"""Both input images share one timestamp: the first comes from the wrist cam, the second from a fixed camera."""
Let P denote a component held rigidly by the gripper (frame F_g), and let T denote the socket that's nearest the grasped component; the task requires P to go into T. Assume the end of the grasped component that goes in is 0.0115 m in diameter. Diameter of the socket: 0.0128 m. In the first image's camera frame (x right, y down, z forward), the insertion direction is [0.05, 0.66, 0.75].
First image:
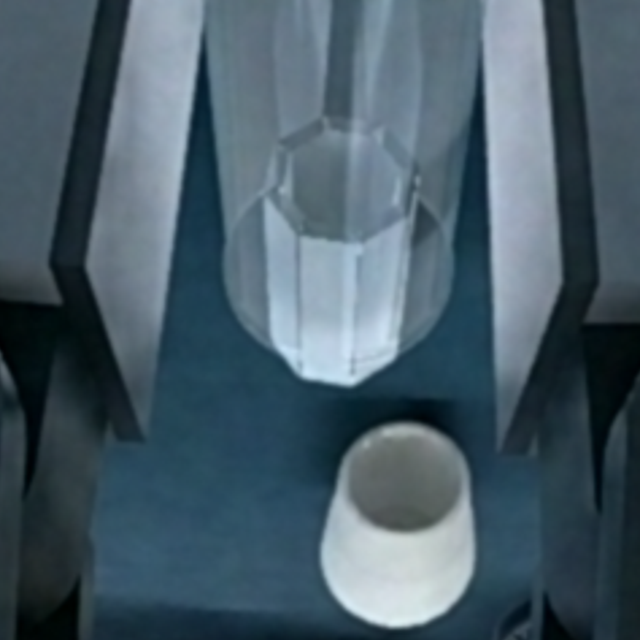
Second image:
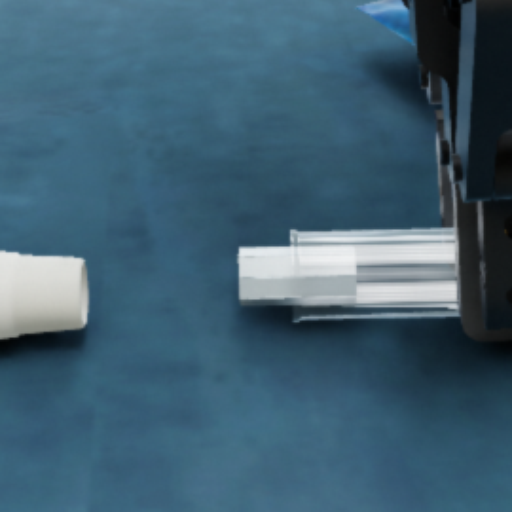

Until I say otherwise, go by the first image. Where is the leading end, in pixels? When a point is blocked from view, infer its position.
[337, 326]
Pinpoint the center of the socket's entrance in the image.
[404, 478]
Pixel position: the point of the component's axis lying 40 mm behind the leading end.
[344, 48]
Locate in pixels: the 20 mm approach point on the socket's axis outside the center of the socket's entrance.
[410, 402]
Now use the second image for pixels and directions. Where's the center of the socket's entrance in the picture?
[84, 293]
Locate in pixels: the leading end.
[239, 276]
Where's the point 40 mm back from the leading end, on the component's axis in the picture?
[429, 272]
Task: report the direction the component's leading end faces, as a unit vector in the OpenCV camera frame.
[-1.00, 0.03, 0.08]
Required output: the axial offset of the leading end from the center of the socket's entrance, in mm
32.6 mm
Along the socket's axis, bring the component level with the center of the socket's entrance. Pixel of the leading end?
[87, 280]
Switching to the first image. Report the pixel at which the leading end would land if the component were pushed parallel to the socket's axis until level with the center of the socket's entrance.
[340, 464]
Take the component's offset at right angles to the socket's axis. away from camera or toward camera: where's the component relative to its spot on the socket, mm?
away from camera, 1.6 mm
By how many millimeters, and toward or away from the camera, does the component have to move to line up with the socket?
1.6 mm toward the camera.
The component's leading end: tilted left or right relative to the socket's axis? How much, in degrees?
Left, 1°
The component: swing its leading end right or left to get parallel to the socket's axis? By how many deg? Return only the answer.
Right, 1°
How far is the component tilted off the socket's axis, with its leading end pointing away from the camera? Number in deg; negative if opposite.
1
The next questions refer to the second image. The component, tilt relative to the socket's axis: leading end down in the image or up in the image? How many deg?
0°
